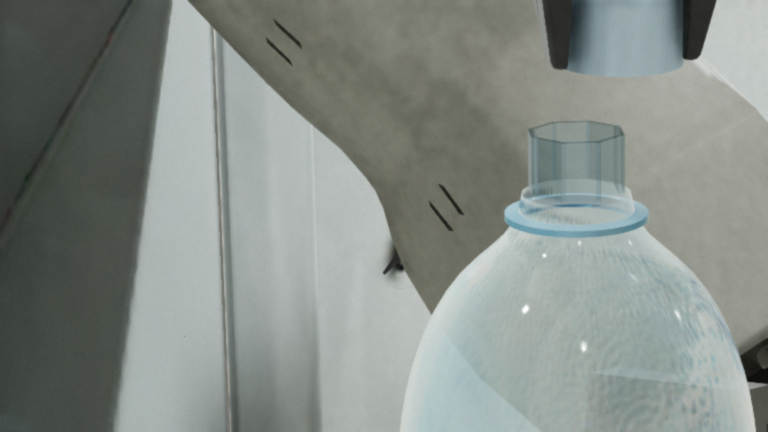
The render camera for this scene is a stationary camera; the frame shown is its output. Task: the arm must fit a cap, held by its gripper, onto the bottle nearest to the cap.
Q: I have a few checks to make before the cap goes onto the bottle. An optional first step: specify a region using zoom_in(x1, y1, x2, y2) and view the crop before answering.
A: zoom_in(438, 0, 768, 330)
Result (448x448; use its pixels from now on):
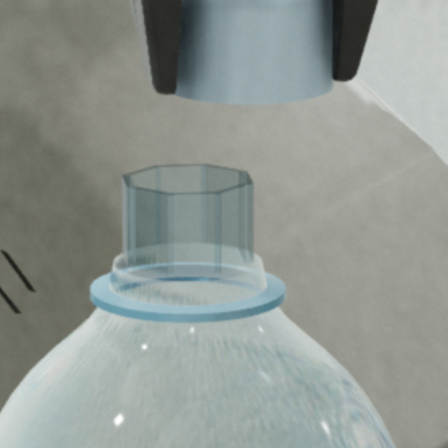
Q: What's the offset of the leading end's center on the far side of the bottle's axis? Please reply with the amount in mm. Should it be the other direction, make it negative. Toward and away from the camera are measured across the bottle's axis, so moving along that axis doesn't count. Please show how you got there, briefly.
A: Leading end at (247, 84), bottle at (187, 179)
Gap along the axis ≈ 15.2 mm
Pushed straight on, it lands at (247, 173)
Its miss has a component of 5.6 px away from the camera
Scale that way ≈ 1.4 px/mm
Offset = 5.6 / 1.4 = 4.0 mm
So: 4.0
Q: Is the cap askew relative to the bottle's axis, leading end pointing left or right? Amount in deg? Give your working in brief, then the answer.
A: Leading end at (247, 84)
10 mm back along its center line: (248, 26)
If it were straight, that would be at (247, 26)
The difference has a component of 0.5 px right
At about 6.03 px/mm, that's 0.5 / 6.03 = 0.1 mm
Its top leans asin(0.1 / 10) = 1° that way, so its leading end points left
So: left, 1°
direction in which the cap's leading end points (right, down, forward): [0.01, 0.96, 0.28]
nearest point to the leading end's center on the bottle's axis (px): (186, 90)
